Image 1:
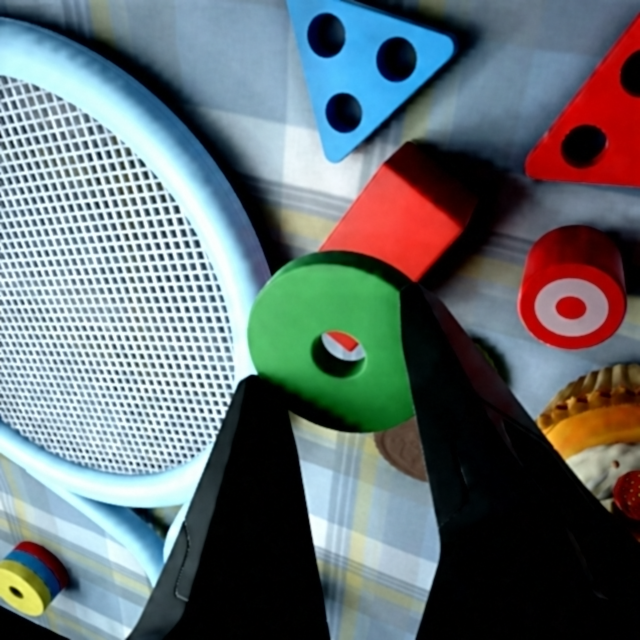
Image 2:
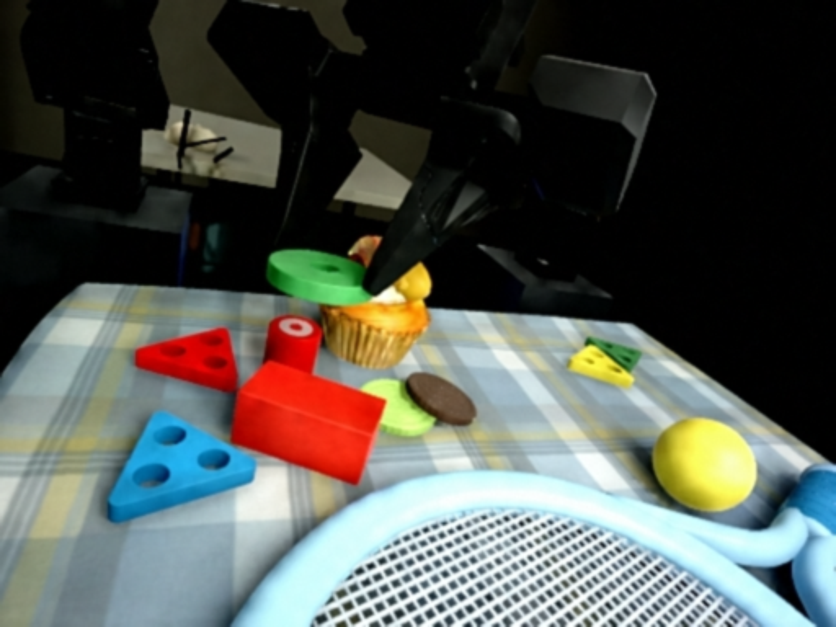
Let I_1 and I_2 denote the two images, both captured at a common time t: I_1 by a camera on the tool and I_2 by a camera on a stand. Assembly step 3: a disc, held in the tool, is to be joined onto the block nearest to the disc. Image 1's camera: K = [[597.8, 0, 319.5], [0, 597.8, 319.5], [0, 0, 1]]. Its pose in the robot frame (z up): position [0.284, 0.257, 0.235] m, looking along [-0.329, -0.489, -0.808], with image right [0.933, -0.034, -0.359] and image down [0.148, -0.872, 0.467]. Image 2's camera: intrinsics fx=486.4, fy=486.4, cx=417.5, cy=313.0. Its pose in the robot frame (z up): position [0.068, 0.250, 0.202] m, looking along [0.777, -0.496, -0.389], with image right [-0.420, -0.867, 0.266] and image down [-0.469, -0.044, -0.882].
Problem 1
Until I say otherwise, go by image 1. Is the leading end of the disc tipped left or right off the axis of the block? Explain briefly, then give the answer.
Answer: Leading end at (347, 337)
10 mm back along its center line: (335, 361)
If it were straight, that would be at (332, 360)
The difference has a component of 3.1 px right
At about 4.44 px/mm, that's 3.1 / 4.44 = 0.7 mm
Its tail end leans asin(0.7 / 10) = 4° that way, so its leading end points left
Answer: left
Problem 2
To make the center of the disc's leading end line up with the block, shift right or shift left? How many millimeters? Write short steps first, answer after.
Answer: Leading end at (347, 337), block at (365, 267)
Gap along the axis ≈ 47.6 mm
Pushed straight on, it lands at (399, 258)
Its miss has a component of 33.7 px right
Scale that way ≈ 3.27 px/mm
Offset = 33.7 / 3.27 = 10.3 mm
Answer: left, 10.3 mm
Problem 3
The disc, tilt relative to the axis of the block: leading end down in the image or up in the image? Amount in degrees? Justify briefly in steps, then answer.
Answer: Leading end at (347, 337)
10 mm back along its center line: (335, 361)
If it were straight, that would be at (332, 360)
The difference has a component of 0.3 px down in the image
At about 3.84 px/mm, that's 0.3 / 3.84 = 0.1 mm
Its tail end leans asin(0.1 / 10) = 1° that way, so its leading end points up in the image
Answer: up, 1°
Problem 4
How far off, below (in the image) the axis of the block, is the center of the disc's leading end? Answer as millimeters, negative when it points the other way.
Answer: -4.8
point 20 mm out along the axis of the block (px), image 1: (343, 296)
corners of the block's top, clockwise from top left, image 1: (383, 160), (467, 228), (350, 355), (280, 299)
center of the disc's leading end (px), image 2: (321, 284)
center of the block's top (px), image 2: (316, 394)
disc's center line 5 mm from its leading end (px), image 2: (323, 273)
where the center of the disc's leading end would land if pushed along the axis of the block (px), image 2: (301, 380)
